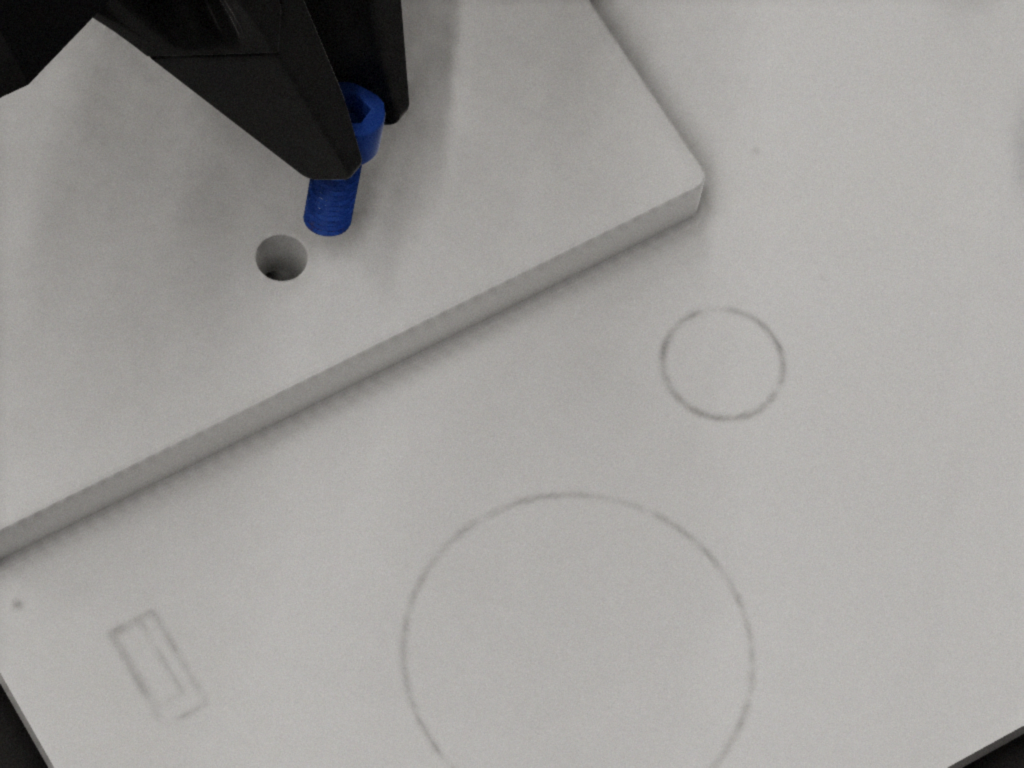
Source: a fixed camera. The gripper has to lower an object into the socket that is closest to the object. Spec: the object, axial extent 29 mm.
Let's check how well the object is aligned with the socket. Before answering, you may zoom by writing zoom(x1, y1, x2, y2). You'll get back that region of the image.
zoom(210, 110, 450, 350)
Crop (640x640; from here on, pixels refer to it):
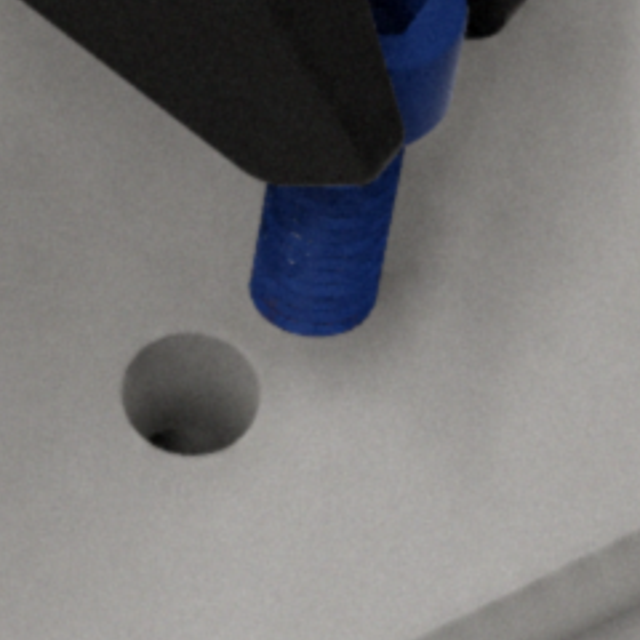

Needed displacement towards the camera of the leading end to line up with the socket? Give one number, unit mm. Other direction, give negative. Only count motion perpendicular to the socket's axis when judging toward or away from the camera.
3

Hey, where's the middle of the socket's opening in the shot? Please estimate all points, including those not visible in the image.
(191, 392)

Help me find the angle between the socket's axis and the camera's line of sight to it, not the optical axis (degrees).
27.2

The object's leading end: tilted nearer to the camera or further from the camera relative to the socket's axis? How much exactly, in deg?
15.0 degrees nearer

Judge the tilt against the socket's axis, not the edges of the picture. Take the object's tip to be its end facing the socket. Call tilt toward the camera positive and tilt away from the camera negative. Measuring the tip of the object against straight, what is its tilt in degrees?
+15.0°

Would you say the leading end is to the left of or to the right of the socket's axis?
Right

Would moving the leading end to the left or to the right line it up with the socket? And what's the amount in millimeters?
7 mm left

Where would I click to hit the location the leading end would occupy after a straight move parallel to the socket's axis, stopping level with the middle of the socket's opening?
(305, 364)

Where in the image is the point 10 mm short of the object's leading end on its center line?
(331, 191)

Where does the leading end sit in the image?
(312, 295)

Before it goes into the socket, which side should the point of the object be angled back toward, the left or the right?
It should be angled back toward the right.

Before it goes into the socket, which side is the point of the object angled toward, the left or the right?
It's angled toward the left.
